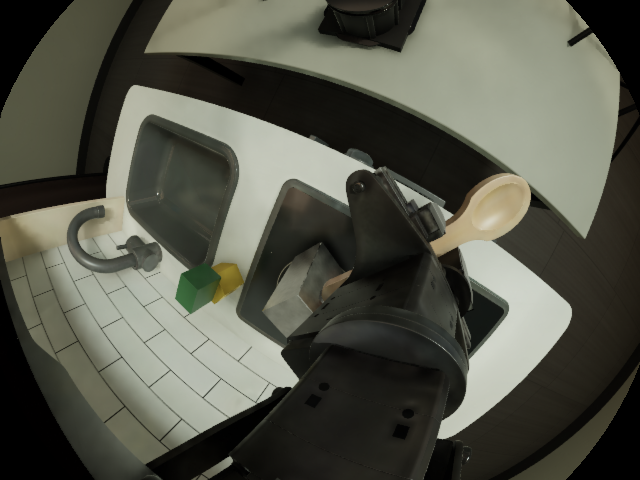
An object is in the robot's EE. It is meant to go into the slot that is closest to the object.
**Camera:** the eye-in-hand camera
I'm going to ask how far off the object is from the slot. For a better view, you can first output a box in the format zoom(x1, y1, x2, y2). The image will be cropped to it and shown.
zoom(270, 250, 370, 350)
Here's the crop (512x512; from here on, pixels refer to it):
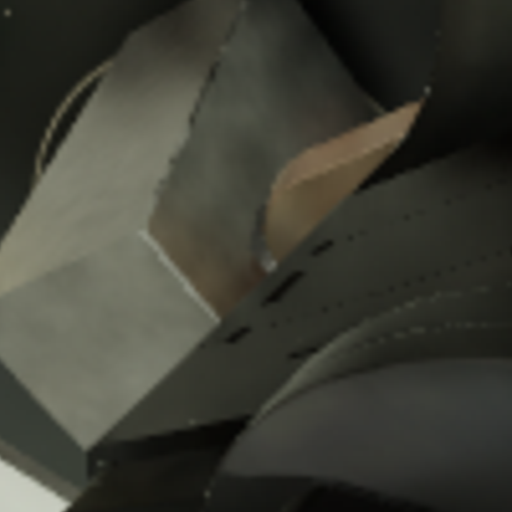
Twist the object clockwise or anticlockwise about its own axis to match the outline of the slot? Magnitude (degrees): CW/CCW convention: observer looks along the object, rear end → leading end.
1° clockwise
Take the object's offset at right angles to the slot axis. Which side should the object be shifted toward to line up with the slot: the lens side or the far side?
the far side
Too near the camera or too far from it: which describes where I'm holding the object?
Too near the camera.
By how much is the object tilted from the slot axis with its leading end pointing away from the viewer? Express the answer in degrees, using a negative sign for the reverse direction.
1
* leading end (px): [281, 248]
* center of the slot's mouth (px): [300, 281]
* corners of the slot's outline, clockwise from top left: [261, 202], [347, 311], [338, 359], [247, 247]
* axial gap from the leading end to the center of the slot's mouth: 4.9 mm
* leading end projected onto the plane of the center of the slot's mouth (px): [251, 261]
